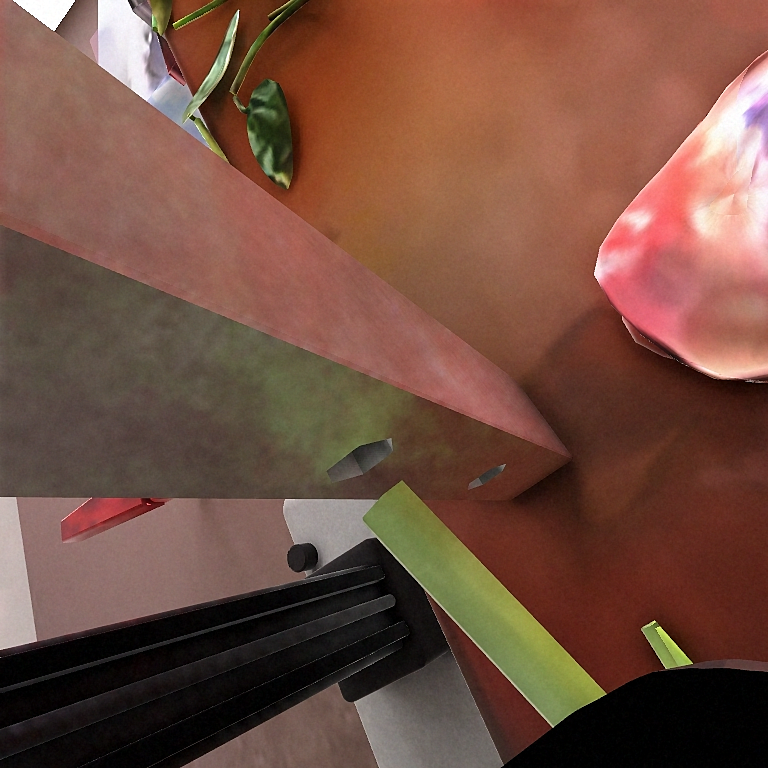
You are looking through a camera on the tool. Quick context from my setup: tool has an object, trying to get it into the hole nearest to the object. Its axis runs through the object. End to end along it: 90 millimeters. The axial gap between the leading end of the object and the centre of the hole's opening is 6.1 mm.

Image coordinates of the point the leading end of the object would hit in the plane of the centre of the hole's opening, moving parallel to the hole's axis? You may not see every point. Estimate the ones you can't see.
[361, 461]
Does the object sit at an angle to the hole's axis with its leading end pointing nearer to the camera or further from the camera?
Nearer
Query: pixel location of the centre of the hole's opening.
[361, 461]
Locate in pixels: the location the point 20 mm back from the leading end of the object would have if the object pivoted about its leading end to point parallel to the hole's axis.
[462, 654]
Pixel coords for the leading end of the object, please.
[381, 501]
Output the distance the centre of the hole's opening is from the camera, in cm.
7.2 cm
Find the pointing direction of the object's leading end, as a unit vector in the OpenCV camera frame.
[-0.67, -0.68, 0.29]
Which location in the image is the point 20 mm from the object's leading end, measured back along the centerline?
[494, 626]
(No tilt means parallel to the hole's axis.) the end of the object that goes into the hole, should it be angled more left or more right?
right
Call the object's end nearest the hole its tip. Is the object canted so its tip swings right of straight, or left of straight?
Left
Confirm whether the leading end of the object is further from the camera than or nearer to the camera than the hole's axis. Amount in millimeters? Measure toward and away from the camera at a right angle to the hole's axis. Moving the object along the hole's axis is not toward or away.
0.3 mm further
